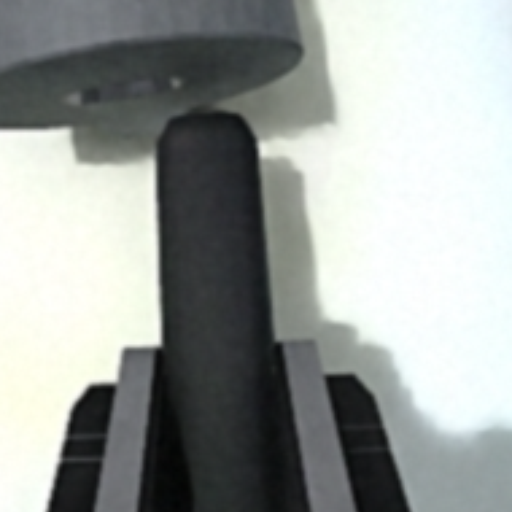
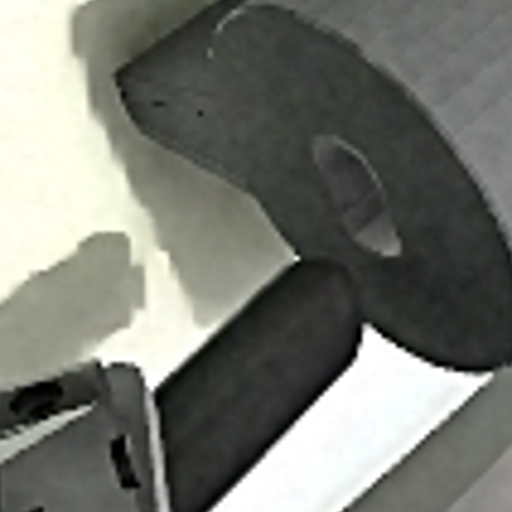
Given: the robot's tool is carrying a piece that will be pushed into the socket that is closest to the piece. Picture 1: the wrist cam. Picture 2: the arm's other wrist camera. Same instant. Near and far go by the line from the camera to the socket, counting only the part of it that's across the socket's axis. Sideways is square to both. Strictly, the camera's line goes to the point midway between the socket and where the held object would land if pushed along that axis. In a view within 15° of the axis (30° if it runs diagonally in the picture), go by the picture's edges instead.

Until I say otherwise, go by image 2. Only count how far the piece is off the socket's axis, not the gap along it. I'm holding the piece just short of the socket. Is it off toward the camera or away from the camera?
It's off away from the camera.

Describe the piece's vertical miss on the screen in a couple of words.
Too far down

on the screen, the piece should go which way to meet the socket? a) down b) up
b

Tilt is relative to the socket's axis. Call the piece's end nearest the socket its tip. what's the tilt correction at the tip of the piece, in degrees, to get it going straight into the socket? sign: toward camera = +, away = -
+15.5°
